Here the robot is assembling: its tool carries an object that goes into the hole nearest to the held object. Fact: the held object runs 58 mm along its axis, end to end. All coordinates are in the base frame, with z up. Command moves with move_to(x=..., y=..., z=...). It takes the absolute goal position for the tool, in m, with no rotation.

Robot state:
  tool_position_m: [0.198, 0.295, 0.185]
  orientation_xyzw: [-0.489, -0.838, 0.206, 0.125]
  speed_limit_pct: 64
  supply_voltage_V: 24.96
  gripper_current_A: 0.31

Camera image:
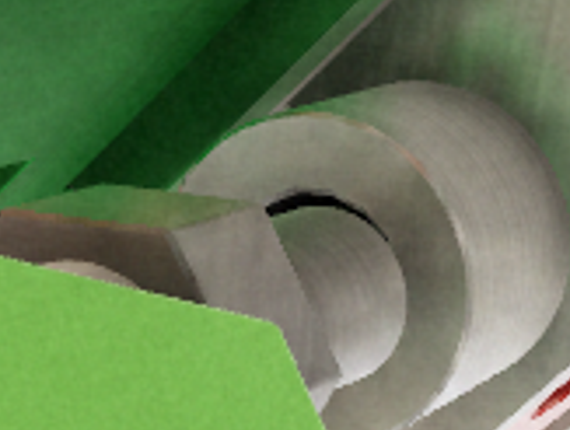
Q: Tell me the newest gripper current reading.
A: 0.31 A

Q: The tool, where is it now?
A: [0.198, 0.295, 0.185]
